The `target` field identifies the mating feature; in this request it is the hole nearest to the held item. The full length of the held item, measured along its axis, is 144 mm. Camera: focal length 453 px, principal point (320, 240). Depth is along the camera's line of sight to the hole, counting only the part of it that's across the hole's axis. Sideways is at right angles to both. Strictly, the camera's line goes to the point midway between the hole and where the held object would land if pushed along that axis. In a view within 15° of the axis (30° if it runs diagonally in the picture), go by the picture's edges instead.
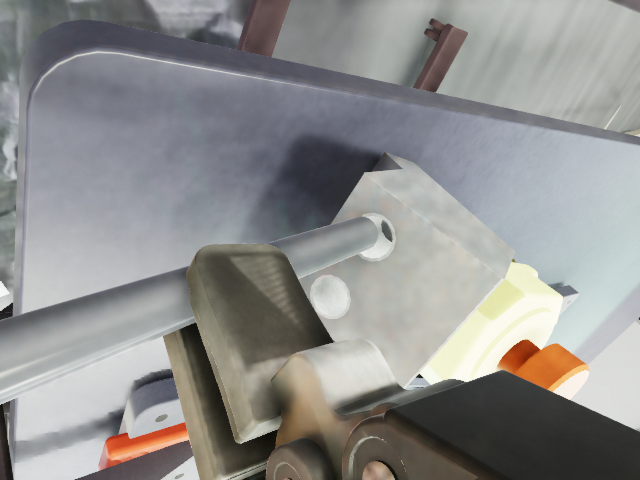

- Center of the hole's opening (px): (372, 237)
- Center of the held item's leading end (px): (365, 232)
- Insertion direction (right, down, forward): [0.45, -0.16, 0.88]
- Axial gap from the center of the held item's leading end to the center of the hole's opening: 5.0 mm
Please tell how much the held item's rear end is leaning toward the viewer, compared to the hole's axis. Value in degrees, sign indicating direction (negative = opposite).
-8
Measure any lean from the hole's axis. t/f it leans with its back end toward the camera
false
